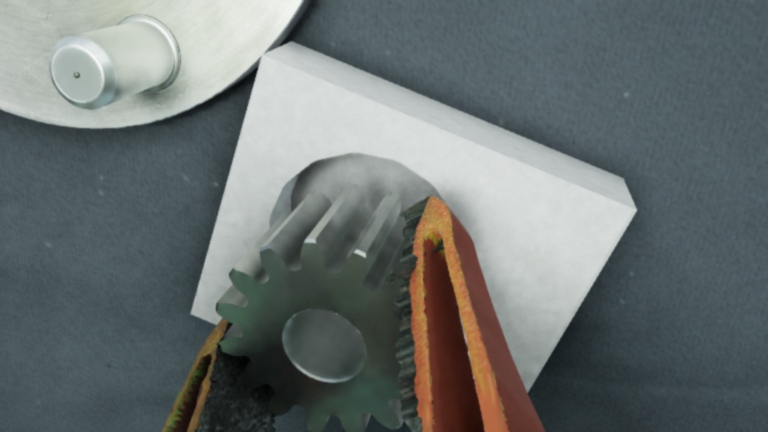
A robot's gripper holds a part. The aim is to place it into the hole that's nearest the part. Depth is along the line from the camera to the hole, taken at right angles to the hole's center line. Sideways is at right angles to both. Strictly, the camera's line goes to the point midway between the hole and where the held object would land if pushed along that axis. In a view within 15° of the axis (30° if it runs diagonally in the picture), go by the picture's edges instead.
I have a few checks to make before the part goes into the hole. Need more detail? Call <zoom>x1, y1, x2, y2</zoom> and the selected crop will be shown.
<zoom>210, 32, 610, 432</zoom>
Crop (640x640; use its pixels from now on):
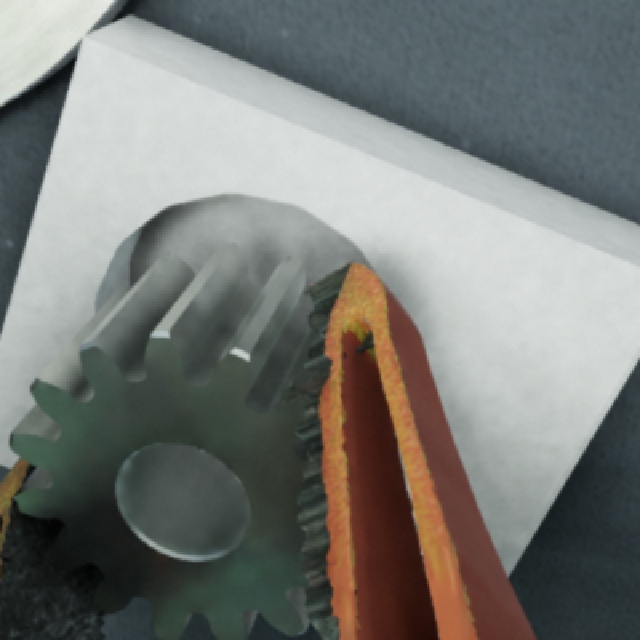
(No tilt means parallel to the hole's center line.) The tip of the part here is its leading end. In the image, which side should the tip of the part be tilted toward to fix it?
Left
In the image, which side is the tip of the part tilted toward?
Right
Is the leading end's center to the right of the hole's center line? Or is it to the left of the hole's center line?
right
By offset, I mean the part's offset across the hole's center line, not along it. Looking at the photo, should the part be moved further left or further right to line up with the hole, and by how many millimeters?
Further left, 2.7 mm
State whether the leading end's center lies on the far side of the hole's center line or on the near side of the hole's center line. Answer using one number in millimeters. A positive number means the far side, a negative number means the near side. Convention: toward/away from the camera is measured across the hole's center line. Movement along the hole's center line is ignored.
2.4
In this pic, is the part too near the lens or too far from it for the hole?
Too far
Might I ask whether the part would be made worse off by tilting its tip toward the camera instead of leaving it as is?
Yes
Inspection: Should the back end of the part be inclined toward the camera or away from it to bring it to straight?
The back end should be inclined 3° toward the camera.
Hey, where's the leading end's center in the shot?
(244, 390)
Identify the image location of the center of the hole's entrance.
(243, 344)
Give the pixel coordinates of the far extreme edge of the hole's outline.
(187, 461)
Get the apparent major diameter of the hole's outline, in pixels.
314 px
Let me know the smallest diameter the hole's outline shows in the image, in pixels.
275 px
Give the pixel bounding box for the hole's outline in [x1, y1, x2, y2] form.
[95, 193, 399, 477]
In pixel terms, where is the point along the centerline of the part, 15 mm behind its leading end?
(210, 452)
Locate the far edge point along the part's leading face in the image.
(189, 502)
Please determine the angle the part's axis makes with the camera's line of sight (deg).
34°
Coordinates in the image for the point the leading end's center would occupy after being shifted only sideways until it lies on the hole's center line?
(232, 367)
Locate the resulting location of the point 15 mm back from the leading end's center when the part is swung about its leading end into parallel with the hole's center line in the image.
(217, 448)
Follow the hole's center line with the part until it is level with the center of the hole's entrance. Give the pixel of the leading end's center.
(255, 366)
